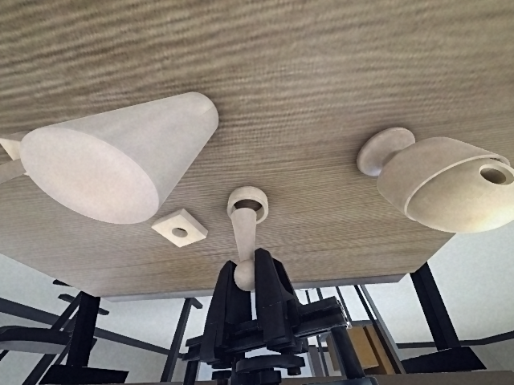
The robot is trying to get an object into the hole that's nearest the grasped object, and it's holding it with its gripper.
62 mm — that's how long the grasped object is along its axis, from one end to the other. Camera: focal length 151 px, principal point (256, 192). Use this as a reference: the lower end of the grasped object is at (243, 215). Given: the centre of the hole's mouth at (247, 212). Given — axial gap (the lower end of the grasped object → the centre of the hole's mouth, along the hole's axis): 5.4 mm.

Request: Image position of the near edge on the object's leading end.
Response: (244, 207)
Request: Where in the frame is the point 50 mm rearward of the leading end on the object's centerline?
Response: (247, 271)
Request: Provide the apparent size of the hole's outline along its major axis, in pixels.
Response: 33 px
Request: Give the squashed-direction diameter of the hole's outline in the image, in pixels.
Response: 24 px
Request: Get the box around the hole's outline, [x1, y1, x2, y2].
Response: [231, 199, 264, 223]
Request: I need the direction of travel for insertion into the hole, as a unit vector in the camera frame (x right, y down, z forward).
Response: [-0.02, -0.61, 0.79]
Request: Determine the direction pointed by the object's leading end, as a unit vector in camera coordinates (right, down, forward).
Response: [-0.12, -0.69, 0.71]
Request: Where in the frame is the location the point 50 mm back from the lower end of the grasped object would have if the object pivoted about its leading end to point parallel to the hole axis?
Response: (240, 268)
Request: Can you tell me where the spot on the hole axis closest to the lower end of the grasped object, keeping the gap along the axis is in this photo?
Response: (247, 216)
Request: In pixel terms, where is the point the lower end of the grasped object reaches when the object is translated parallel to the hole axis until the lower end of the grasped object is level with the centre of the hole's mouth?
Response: (244, 211)
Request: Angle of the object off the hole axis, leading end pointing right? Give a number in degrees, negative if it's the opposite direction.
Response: -6
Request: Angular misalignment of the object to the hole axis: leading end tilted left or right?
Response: Left
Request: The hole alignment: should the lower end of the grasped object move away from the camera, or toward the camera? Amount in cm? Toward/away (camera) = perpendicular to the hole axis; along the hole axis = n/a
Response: 0.00 cm
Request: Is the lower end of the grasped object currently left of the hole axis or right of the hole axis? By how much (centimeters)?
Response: Left, 0.36 cm
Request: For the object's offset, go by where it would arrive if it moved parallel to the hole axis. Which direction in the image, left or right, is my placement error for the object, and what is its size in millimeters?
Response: Left, 3.6 mm
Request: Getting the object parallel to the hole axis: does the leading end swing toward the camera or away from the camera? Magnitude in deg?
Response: Away, 6 deg
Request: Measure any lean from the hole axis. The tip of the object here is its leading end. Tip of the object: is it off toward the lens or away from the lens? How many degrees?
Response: Toward the lens, 6°
